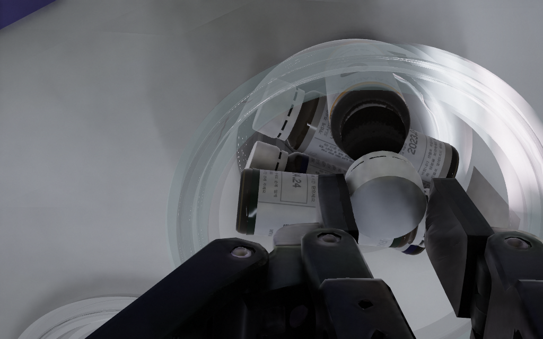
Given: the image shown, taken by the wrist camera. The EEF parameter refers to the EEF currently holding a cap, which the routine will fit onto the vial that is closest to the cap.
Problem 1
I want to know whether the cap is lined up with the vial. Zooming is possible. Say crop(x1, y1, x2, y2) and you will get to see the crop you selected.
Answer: crop(250, 60, 450, 260)
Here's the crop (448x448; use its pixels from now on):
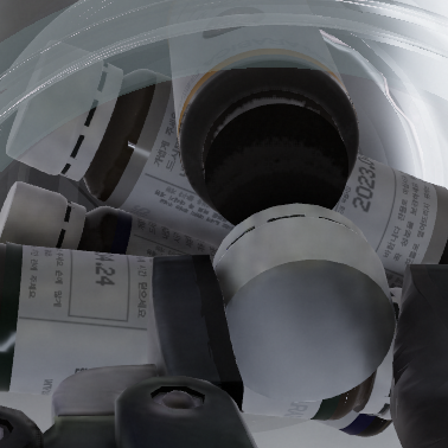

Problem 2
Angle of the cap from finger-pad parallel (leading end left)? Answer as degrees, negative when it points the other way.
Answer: -1

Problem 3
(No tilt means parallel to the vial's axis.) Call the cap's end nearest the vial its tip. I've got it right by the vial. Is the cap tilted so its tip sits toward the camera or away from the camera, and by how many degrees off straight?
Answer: Tip toward the camera, 7°

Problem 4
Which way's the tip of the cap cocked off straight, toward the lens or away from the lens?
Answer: Toward

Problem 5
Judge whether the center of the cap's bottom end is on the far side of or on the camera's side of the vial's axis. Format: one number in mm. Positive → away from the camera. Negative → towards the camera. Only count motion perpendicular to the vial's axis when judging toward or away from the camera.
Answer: 12.0

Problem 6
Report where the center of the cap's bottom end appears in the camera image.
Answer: (291, 272)

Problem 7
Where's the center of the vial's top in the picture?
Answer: (276, 171)

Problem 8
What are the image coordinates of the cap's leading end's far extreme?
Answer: (307, 336)

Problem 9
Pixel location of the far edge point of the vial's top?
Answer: (292, 234)

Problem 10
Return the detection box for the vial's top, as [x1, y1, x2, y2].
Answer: [205, 104, 348, 235]

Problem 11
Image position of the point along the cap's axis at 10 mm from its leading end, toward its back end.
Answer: (302, 317)

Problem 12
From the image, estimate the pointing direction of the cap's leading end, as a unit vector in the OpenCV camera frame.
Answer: [0.02, -0.52, 0.85]

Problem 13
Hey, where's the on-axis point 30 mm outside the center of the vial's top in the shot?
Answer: (303, 276)

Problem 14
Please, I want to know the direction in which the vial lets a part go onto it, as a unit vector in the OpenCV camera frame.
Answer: [0.05, -0.42, 0.90]

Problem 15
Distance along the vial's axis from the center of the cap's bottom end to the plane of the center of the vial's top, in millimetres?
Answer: 5.1 mm

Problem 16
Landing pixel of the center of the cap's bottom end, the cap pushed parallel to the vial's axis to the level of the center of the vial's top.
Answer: (287, 255)
